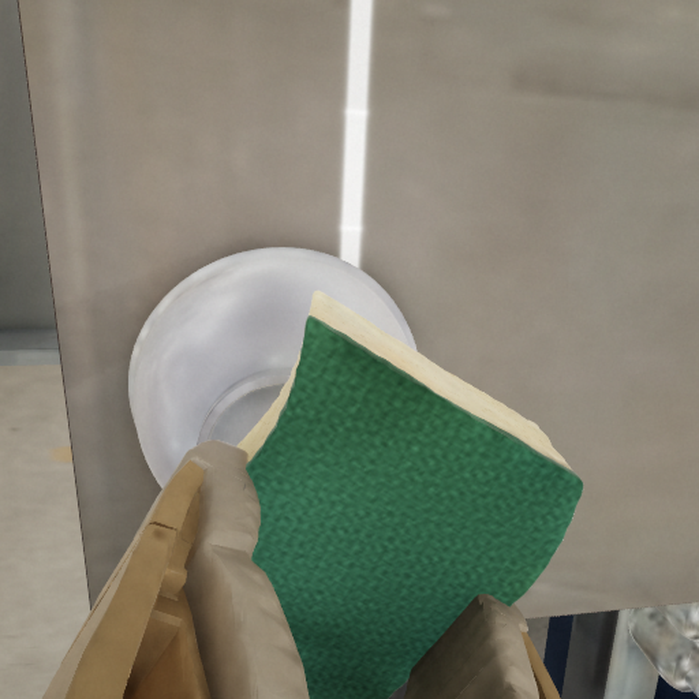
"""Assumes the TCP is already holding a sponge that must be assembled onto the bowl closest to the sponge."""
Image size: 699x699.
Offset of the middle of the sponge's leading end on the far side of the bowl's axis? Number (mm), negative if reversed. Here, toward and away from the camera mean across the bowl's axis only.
4.6
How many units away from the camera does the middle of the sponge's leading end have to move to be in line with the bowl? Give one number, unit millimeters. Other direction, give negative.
-4.6
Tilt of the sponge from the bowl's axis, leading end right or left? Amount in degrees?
right, 9°
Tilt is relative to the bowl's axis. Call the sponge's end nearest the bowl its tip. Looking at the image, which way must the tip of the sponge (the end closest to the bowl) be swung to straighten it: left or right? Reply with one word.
left
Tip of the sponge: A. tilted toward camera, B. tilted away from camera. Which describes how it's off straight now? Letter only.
A
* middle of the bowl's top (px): (285, 458)
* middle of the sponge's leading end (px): (332, 515)
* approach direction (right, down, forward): [-0.14, -0.25, 0.96]
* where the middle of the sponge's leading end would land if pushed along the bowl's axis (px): (321, 465)
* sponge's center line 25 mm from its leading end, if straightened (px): (344, 572)
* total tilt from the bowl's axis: 10°
